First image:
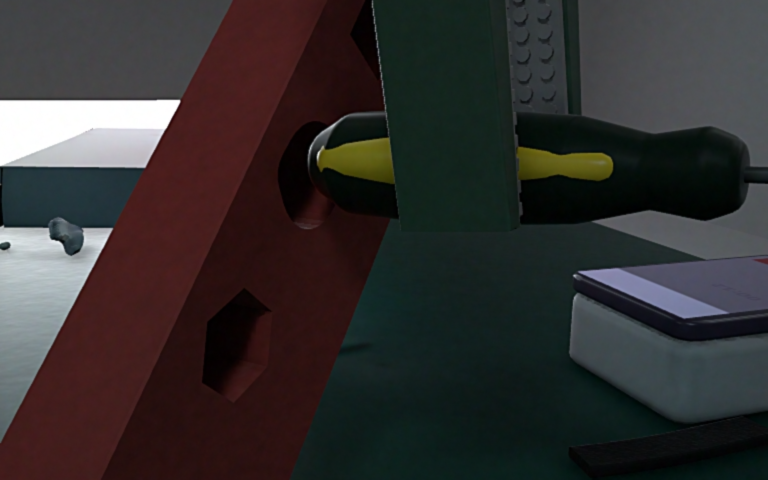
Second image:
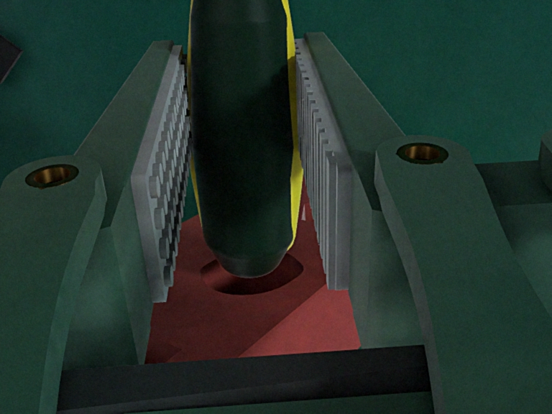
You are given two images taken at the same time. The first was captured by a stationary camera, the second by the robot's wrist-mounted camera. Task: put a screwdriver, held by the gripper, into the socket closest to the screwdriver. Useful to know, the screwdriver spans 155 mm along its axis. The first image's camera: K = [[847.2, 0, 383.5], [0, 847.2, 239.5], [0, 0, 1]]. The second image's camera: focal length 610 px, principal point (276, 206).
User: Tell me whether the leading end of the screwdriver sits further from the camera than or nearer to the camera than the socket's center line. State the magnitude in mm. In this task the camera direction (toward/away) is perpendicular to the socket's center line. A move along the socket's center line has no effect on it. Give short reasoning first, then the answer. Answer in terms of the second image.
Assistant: The second image: leading end at (250, 267), socket at (251, 269)
The first image: leading end at (321, 162), socket at (313, 175)
Let g be the gap along the axis, d the offset away from the second image's camera, and s the offset to the right in the second image
s ≈ -0.1 mm
In the second image it looks 0.6 mm out along the axis: 0.88 g + 0.47 d = 0.6
In the first image it looks -3.2 mm across the axis (down is positive): 0.98 d + 0.22 s = -3.2
Solving: g = 2.4 mm, d = -3.2 mm
Answer: 3.2 mm nearer
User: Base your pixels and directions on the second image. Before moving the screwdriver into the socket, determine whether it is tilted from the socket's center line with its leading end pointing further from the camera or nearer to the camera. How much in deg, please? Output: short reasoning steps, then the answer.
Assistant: Leading end at (250, 267)
50 mm back along its center line: (243, 75)
If it were straight, that would be at (228, 73)
The difference has a component of 2.9 px nearer to the camera
At about 0.79 px/mm, that's 2.9 / 0.79 = 3.7 mm
Its tail end leans asin(3.7 / 50) = 4° that way, so its leading end points further from the camera
Answer: 4° further
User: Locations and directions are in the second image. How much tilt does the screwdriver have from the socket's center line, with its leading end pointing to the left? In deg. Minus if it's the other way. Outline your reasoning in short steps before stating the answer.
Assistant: Leading end at (250, 267)
50 mm back along its center line: (243, 75)
If it were straight, that would be at (228, 73)
The difference has a component of 13.9 px to the right
At about 4.46 px/mm, that's 13.9 / 4.46 = 3.1 mm
Its tail end leans asin(3.1 / 50) = 4° that way, so its leading end points to the left
Answer: 4
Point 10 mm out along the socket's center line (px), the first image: (349, 179)
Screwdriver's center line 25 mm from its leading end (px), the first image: (412, 165)
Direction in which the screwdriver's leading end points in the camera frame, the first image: [-0.83, -0.07, 0.55]
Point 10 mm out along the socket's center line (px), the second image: (247, 235)
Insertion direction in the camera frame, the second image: [0.08, 0.92, 0.38]
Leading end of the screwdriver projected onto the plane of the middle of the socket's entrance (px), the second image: (251, 275)
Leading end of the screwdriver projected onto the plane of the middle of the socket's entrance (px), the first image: (313, 161)
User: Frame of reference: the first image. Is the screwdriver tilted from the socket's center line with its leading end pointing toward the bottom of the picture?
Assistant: Yes
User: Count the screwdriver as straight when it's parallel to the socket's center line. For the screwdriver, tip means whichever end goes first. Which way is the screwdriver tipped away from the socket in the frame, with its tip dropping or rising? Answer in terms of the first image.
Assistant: dropping
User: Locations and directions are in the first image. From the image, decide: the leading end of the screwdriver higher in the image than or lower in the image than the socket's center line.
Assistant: Higher
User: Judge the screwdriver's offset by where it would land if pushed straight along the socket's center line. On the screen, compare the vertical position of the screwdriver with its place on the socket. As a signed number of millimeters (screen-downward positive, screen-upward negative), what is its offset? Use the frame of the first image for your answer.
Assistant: -3.2 mm
